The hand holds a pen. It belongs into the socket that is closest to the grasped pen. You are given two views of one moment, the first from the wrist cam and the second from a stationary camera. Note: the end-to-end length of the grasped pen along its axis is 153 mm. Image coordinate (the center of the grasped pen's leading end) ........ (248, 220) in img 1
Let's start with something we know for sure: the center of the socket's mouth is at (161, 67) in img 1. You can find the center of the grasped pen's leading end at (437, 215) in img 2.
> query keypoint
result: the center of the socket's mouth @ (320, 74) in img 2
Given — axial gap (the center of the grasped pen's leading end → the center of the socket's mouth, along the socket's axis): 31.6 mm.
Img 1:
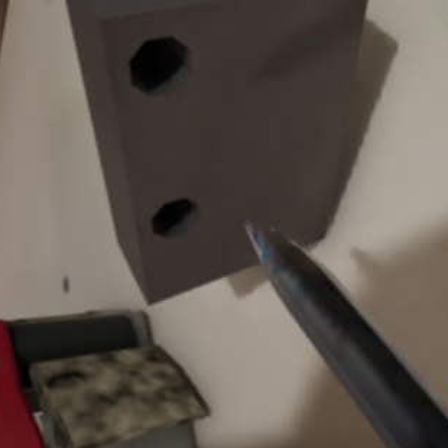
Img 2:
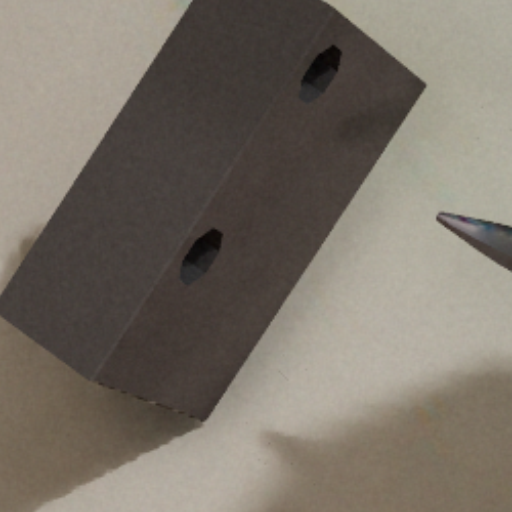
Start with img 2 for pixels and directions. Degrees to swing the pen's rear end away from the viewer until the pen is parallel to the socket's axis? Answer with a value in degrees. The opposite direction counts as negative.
-1
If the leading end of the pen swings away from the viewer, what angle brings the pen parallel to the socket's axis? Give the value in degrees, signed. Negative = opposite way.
+1
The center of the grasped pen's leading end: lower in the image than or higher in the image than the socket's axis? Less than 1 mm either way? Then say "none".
Lower
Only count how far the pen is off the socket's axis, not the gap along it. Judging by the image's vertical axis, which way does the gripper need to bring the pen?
Up
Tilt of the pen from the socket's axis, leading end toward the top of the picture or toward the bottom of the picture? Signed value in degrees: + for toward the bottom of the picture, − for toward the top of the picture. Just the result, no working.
+8
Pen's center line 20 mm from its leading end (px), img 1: (318, 301)
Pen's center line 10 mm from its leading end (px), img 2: (489, 238)
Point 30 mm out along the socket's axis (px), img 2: (458, 162)
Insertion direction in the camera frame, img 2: [-0.74, -0.52, 0.42]
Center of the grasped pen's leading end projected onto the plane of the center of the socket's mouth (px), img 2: (292, 121)
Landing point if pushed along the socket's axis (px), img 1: (171, 111)
